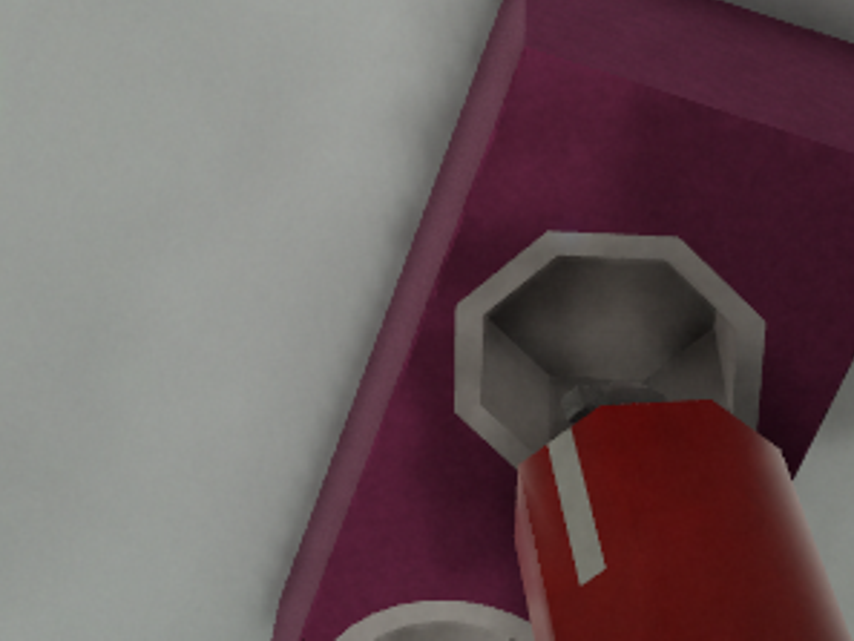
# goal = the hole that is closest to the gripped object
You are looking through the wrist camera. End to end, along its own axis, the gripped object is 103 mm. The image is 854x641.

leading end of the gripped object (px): (620, 406)
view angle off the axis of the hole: 33°
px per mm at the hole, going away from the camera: 6.2
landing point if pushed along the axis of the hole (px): (619, 397)

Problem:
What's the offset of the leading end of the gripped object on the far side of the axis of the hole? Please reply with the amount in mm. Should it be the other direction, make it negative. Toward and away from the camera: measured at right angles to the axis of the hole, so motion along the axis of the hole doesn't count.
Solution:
4.9

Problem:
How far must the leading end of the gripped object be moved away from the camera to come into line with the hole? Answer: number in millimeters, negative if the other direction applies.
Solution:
-4.9
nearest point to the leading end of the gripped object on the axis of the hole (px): (607, 376)

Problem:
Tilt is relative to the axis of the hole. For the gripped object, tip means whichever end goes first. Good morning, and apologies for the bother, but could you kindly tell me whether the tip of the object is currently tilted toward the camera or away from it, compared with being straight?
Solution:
Toward

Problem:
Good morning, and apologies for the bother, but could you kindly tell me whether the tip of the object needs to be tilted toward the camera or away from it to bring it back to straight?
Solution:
Away

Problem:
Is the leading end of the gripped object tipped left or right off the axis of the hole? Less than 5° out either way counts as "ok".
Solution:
left

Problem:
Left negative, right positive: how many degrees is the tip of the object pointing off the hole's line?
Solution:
-9°
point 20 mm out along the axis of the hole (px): (612, 454)
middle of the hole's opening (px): (606, 367)
